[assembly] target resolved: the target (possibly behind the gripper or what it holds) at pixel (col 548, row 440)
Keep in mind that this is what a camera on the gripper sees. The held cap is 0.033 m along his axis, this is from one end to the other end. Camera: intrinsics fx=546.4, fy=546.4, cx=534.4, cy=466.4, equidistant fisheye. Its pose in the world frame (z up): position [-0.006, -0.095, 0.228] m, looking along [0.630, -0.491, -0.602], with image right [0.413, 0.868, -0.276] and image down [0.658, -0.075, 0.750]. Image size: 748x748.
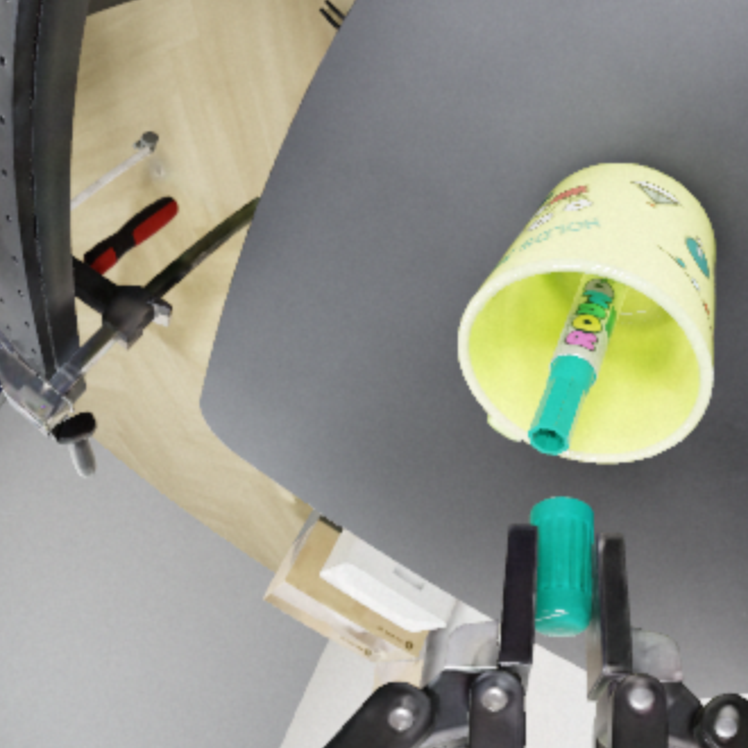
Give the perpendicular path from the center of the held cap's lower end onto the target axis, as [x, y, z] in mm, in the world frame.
[-6.3, -8.1, 0.0]

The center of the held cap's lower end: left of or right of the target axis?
Right

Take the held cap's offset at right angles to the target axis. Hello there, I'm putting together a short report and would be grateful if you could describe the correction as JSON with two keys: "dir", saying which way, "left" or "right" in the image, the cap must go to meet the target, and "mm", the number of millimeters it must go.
{"dir": "left", "mm": 10.2}

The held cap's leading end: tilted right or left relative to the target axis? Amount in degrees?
Left, 13.3 degrees

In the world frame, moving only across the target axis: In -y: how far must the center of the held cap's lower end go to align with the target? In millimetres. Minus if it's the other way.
8.1

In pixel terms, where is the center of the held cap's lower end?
x=561, y=515

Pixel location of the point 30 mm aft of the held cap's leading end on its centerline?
x=559, y=618

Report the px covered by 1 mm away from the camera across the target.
2.2

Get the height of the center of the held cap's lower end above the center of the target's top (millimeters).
23.1 mm

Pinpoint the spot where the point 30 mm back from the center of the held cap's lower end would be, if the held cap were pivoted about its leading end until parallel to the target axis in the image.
x=530, y=614

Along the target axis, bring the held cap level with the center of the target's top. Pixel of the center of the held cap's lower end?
x=580, y=452
